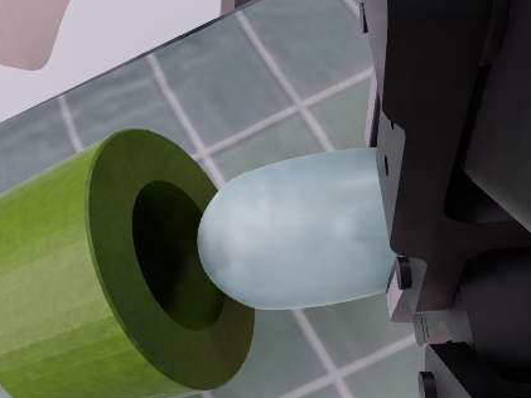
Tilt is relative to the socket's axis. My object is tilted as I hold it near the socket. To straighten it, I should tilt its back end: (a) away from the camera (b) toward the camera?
b

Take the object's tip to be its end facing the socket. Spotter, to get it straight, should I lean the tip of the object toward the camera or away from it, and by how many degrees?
Away from the camera, 9°

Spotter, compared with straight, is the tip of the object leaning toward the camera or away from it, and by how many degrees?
Toward the camera, 9°

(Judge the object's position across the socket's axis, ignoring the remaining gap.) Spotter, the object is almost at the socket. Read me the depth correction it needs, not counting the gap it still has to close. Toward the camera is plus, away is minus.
+2.0 mm

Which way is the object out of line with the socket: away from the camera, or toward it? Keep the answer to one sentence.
It is out of line away from the camera.

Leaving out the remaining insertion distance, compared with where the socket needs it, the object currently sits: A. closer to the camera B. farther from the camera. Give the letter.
B

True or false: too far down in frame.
True

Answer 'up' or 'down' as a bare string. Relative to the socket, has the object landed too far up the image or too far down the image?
down

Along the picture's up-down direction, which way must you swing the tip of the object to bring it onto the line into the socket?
Downward
